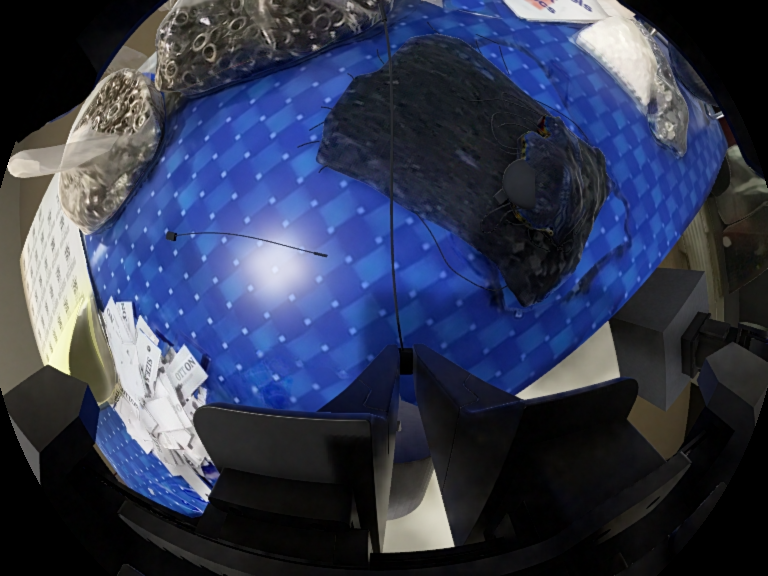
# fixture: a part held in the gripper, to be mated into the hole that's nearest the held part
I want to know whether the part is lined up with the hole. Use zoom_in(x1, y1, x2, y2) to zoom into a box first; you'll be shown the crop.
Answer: zoom_in(310, 280, 510, 480)
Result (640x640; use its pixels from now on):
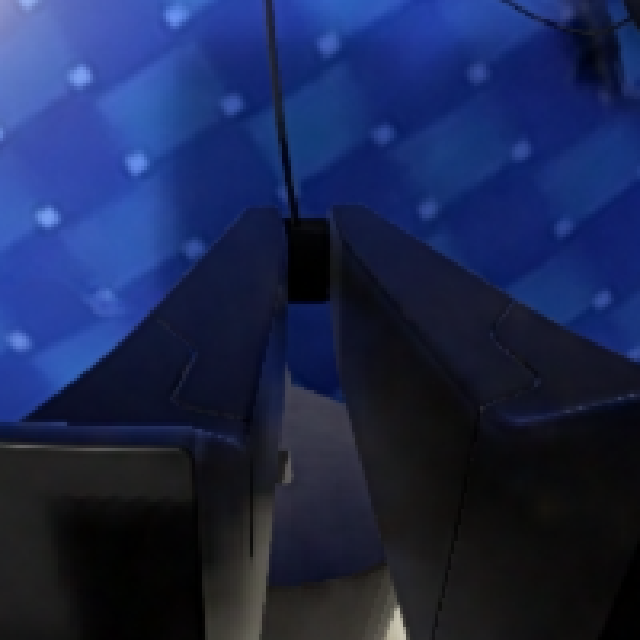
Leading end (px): (302, 297)
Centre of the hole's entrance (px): (244, 462)
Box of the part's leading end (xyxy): [274, 289, 330, 305]
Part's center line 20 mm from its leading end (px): (305, 157)
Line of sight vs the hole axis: 56.0°
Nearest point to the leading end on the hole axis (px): (277, 294)
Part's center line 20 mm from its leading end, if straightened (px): (331, 146)
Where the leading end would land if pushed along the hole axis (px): (268, 465)

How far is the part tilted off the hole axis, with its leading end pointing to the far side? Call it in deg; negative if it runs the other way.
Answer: 13.8
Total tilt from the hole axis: 15.8°
